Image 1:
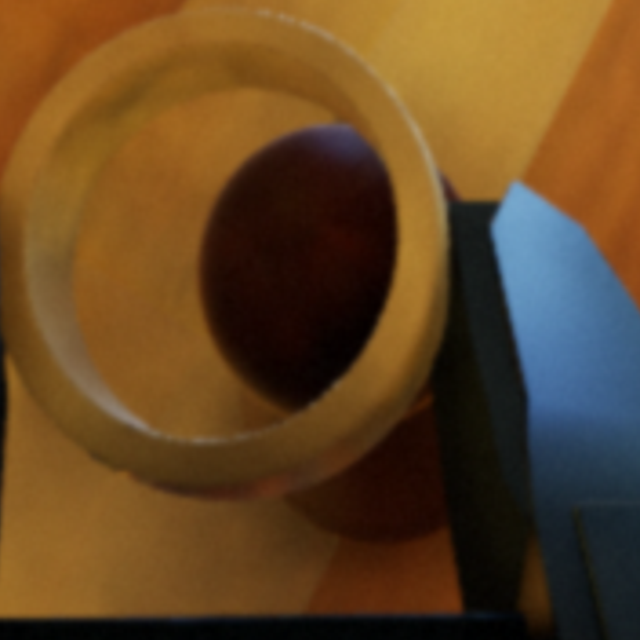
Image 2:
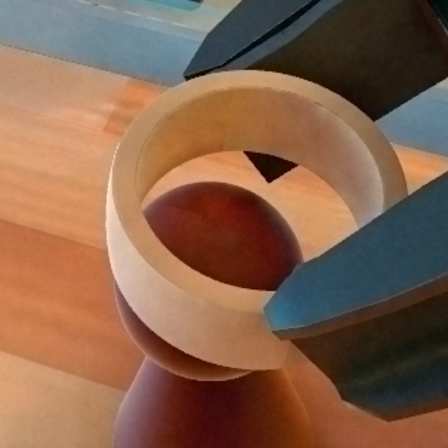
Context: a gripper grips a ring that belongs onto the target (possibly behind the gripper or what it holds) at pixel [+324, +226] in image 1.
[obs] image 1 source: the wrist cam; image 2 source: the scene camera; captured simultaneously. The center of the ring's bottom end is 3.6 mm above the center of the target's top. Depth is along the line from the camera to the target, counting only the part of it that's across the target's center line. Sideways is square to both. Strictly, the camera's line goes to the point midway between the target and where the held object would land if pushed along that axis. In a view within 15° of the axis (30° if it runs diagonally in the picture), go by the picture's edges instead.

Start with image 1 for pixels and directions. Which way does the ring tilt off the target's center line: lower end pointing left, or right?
right
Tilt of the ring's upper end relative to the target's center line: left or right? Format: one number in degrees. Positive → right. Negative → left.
-4
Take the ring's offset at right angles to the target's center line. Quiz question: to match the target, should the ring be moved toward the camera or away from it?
Away from it
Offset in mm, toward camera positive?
1 mm
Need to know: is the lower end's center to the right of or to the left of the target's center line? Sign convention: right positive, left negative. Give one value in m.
-0.009
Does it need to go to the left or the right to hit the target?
right
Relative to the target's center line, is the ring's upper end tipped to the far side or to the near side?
near side
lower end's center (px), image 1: (240, 262)
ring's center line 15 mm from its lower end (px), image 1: (208, 230)
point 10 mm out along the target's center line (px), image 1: (313, 194)
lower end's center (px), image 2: (247, 244)
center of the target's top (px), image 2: (208, 220)
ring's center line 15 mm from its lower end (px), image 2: (259, 184)
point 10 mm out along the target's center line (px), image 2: (207, 180)
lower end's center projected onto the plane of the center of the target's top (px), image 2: (247, 258)
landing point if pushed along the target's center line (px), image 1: (246, 272)
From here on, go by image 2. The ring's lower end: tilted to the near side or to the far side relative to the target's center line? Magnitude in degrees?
far side, 1°
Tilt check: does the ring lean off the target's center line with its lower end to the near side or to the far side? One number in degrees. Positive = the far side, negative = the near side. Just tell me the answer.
1
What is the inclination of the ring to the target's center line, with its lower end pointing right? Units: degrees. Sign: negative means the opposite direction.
-6
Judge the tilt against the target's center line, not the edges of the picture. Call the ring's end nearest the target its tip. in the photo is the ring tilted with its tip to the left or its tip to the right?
left
